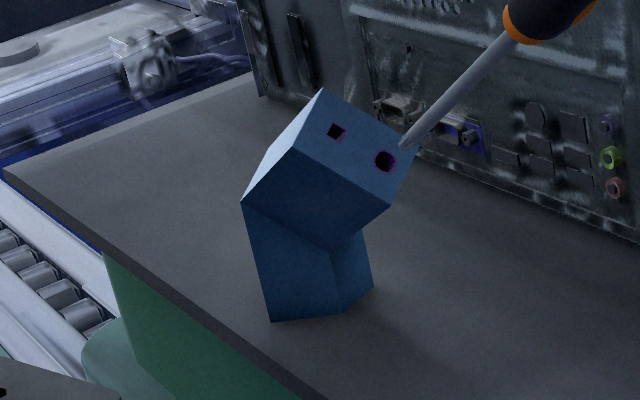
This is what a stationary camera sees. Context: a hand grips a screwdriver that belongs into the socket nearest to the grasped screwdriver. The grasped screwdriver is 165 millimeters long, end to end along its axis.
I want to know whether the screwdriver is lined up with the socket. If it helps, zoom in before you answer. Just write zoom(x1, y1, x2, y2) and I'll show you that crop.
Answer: zoom(360, 110, 460, 210)
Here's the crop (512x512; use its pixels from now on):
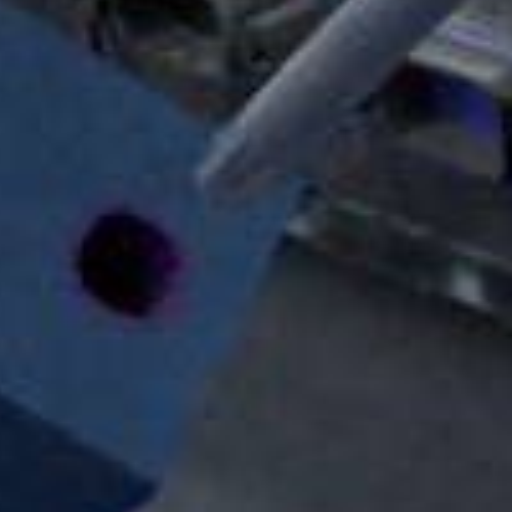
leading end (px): (211, 197)
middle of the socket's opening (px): (128, 264)
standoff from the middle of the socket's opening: 11 mm
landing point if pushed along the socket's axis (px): (139, 258)
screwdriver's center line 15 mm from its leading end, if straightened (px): (318, 106)

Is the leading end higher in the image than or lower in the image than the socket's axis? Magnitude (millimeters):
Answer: 0 mm

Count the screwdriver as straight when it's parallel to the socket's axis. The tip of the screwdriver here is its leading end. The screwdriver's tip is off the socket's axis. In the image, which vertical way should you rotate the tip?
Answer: Up
